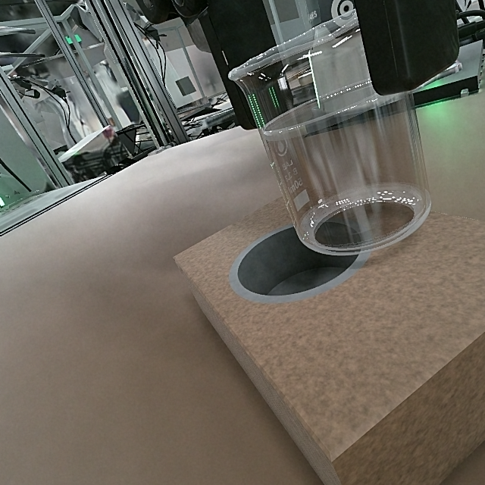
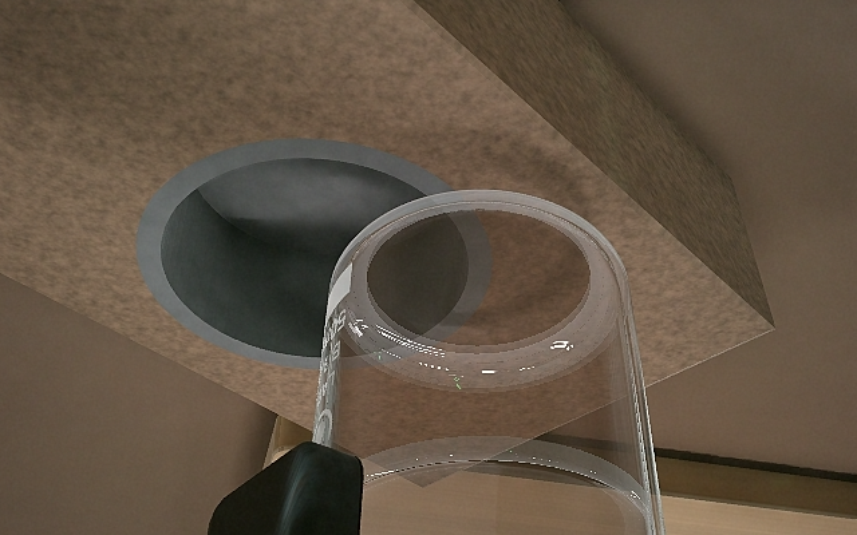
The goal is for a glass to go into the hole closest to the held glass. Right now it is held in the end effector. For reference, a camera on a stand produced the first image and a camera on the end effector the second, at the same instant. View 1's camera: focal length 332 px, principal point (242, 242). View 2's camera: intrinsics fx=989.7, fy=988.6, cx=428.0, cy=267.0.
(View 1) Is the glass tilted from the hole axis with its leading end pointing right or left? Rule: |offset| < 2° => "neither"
neither
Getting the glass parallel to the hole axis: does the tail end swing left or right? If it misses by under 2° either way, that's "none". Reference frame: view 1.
none
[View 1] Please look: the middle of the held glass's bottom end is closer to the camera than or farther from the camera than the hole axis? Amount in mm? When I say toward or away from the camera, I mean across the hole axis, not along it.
closer, 1.6 mm
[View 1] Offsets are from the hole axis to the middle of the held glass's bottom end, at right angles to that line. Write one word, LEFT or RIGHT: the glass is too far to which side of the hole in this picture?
RIGHT
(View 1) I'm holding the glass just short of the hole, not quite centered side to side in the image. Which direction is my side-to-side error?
Rightward.
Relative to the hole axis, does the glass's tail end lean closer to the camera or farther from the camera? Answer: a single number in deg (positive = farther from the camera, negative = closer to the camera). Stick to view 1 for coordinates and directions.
1
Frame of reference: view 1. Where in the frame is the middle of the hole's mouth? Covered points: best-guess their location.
(296, 254)
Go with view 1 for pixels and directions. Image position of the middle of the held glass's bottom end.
(362, 225)
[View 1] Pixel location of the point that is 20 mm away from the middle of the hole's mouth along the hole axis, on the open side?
(279, 207)
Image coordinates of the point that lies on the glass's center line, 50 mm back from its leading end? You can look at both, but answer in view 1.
(319, 75)
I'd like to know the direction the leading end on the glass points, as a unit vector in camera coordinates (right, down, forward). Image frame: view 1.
[0.38, 0.83, 0.40]
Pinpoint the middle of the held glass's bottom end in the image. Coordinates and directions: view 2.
(478, 279)
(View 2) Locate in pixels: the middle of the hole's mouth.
(316, 269)
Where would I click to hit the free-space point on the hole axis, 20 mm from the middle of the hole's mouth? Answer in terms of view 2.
(306, 377)
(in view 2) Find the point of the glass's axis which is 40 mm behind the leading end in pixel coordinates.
(481, 528)
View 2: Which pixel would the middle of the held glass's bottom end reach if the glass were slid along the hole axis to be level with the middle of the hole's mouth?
(477, 254)
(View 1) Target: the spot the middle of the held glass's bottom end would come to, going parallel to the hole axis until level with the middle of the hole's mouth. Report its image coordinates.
(364, 237)
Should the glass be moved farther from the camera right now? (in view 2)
Yes
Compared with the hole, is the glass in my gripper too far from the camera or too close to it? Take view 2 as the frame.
It's too close to the camera.
